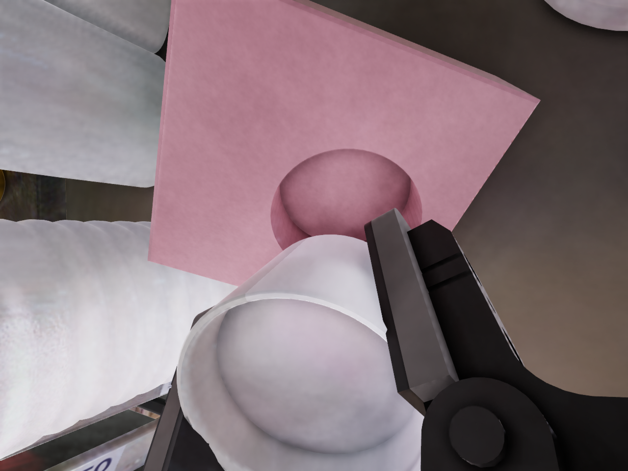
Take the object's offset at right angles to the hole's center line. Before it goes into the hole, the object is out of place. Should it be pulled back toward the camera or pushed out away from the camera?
Pulled back
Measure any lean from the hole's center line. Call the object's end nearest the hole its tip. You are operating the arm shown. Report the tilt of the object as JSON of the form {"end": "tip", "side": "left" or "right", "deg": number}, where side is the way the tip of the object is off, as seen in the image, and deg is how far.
{"end": "tip", "side": "right", "deg": 10}
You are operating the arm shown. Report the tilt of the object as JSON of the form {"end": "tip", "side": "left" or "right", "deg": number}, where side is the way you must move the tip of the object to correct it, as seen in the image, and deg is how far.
{"end": "tip", "side": "left", "deg": 10}
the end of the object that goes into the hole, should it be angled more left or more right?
left
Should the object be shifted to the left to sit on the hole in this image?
No
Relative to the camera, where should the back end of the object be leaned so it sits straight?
Away from the camera
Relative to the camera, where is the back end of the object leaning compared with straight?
Toward the camera
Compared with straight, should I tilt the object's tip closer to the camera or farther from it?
Closer to the camera.
